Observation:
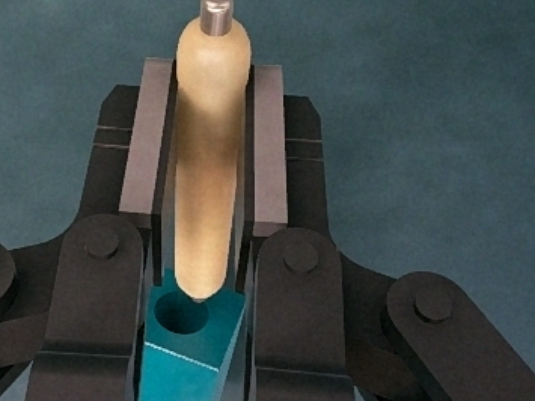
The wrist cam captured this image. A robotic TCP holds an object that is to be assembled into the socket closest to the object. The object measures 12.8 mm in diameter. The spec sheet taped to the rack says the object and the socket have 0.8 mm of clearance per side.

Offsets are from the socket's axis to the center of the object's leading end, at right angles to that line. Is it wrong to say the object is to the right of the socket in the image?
No
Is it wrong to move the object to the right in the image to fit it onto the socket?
Yes
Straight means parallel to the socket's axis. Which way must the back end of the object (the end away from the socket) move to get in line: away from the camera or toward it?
Away from the camera
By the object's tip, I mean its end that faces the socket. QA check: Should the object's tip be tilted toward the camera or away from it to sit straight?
The tip should be tilted 14° toward the camera.
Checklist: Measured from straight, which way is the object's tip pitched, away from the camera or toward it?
The tip is pitched 14° away from the camera.
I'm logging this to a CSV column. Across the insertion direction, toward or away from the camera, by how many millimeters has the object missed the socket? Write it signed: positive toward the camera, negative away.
-4.6
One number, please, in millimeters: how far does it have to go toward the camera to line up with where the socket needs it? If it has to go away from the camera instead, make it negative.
+4.6 mm
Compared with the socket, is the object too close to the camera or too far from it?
Too far
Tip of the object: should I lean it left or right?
Left.
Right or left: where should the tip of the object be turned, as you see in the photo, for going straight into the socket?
left
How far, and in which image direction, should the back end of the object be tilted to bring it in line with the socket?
4° to the right
